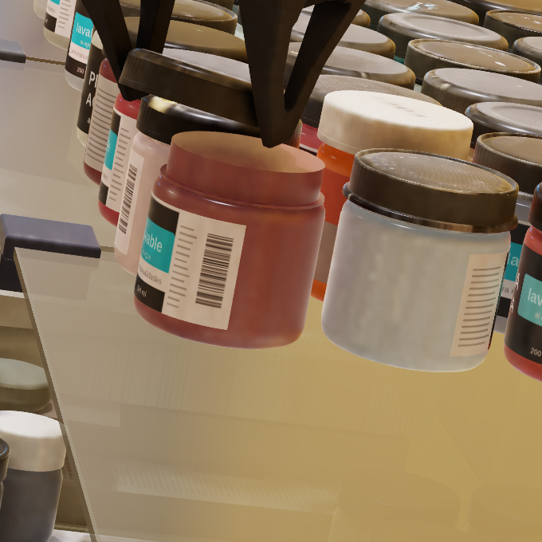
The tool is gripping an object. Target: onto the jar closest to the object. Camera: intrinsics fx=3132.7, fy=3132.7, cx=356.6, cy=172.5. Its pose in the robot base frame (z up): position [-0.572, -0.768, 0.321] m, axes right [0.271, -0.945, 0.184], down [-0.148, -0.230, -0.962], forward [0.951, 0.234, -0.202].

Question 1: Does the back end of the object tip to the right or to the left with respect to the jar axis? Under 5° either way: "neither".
right
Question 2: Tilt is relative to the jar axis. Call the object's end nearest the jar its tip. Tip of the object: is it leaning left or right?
Left.
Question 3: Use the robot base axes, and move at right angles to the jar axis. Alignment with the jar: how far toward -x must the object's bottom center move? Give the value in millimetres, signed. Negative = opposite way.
-1.6
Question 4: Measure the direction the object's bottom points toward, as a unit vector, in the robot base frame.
[-0.20, 0.07, -0.98]
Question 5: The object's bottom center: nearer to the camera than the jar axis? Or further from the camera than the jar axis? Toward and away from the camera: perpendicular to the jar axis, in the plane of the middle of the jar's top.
further
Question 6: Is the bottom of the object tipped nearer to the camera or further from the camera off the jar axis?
nearer
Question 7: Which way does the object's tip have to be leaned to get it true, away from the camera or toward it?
Away
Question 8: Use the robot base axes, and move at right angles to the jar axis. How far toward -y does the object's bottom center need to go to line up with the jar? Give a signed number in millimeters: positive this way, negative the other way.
21.0
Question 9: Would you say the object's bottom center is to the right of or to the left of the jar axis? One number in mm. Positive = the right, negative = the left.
-20.6
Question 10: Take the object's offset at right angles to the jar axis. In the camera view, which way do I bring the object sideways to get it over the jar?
To the right
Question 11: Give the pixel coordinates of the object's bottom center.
(202, 109)
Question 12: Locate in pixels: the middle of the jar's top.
(248, 151)
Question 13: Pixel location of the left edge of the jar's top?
(170, 137)
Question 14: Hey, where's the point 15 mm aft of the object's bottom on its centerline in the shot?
(214, 72)
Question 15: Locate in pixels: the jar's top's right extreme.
(325, 165)
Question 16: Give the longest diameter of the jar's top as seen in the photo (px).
157 px
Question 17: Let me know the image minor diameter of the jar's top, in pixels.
31 px
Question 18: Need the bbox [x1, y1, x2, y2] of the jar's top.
[170, 131, 325, 172]
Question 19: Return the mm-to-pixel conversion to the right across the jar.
2.6
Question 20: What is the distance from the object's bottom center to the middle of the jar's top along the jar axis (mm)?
12.6 mm
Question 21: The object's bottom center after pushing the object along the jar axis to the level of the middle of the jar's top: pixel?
(197, 139)
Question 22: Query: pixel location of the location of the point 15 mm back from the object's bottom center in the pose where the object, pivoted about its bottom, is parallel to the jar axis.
(209, 71)
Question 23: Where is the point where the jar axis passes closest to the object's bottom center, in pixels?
(254, 120)
